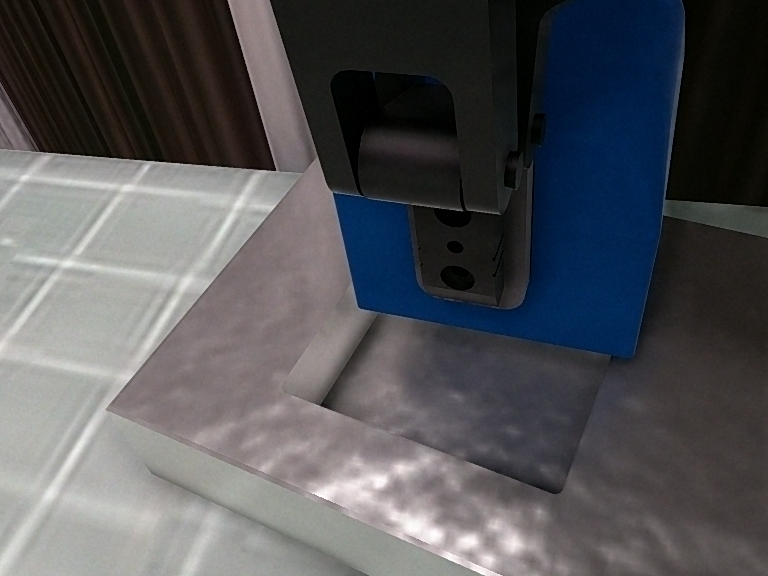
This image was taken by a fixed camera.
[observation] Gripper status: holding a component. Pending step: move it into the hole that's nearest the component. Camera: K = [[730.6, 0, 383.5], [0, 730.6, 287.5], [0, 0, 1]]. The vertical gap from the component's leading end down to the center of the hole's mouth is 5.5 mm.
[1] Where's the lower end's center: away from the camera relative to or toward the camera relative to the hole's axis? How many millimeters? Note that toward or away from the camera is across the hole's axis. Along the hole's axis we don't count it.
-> away, 24.5 mm

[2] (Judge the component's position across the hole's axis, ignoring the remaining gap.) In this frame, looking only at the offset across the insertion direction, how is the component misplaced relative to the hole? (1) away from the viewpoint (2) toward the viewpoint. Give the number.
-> 1

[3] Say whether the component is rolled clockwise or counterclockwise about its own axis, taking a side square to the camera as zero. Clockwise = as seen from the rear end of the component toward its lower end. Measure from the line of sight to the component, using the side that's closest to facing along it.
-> clockwise

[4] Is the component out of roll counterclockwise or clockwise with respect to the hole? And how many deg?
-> counterclockwise, 8 deg

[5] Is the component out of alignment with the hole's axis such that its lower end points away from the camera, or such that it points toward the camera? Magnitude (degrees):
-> 0 deg

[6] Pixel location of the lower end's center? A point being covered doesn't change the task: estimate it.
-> (516, 236)

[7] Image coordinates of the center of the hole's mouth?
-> (467, 326)

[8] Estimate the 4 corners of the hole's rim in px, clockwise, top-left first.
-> (402, 207), (643, 266), (560, 496), (278, 390)

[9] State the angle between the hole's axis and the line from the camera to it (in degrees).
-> 39 deg

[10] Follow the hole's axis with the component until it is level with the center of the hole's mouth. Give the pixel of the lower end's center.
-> (516, 251)
